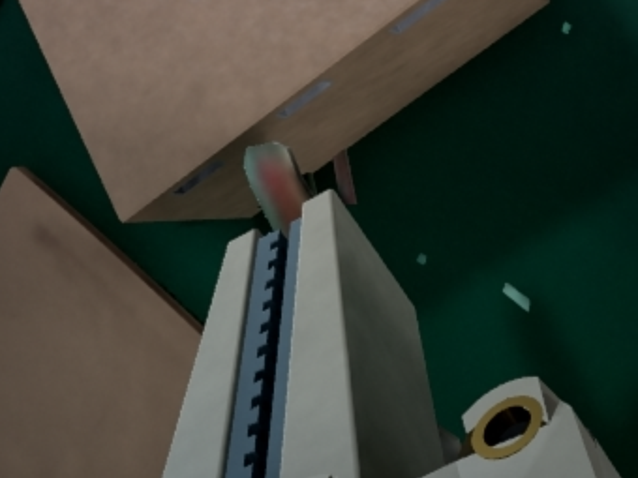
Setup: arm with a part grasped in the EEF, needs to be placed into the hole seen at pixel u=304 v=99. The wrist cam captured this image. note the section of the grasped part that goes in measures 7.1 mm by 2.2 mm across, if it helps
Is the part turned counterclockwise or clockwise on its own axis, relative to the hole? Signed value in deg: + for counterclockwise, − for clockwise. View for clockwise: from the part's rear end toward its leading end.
-9.8

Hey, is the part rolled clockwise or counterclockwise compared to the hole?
Clockwise

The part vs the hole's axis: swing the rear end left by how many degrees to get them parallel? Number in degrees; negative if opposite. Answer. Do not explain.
1.1

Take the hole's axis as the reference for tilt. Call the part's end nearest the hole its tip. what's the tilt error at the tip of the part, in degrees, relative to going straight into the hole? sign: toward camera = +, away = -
+8.1°

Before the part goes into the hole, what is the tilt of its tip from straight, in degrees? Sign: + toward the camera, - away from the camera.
+8.1°

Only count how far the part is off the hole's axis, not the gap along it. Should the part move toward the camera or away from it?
away
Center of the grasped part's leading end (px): (256, 143)
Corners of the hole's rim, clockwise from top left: (277, 114), (320, 82), (331, 83), (288, 115)
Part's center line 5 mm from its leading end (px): (274, 176)
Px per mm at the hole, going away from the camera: 2.3
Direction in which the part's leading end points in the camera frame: [-0.49, -0.84, 0.25]
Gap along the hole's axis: 3.3 mm
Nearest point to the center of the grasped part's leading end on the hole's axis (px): (315, 119)
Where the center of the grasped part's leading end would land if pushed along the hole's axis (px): (245, 122)
